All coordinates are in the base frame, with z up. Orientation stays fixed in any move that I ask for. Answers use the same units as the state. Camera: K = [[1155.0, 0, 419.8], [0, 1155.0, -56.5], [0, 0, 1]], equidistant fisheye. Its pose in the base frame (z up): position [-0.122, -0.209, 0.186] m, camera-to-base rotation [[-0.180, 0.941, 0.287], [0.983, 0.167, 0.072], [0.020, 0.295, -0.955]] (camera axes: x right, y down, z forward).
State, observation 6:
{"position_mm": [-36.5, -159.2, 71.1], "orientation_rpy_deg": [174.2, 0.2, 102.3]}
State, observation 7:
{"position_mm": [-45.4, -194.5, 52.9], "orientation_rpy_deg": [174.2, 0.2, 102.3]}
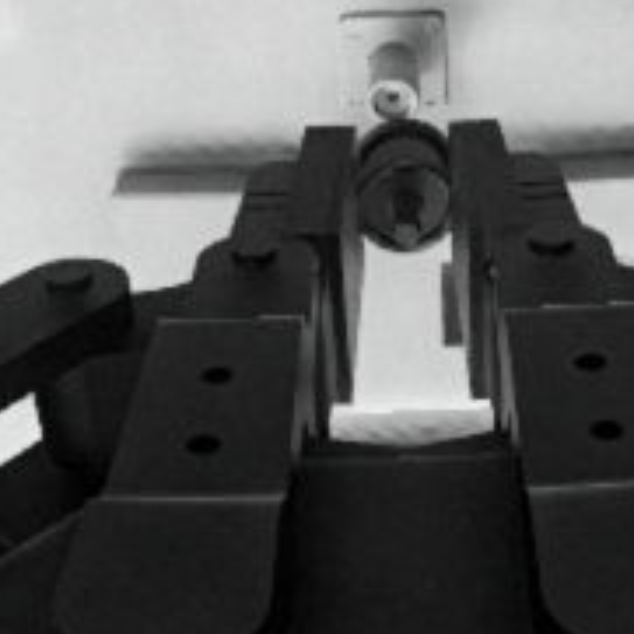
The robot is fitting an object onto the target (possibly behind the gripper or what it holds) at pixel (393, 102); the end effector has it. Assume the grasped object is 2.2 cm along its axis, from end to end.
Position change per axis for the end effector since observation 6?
[-8.9, -35.3, -18.2]
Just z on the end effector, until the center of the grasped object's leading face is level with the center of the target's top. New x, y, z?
[-45.4, -194.5, 35.9]
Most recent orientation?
[174.2, 0.2, 102.3]
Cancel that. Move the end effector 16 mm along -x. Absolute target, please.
[-61.4, -194.5, 52.9]
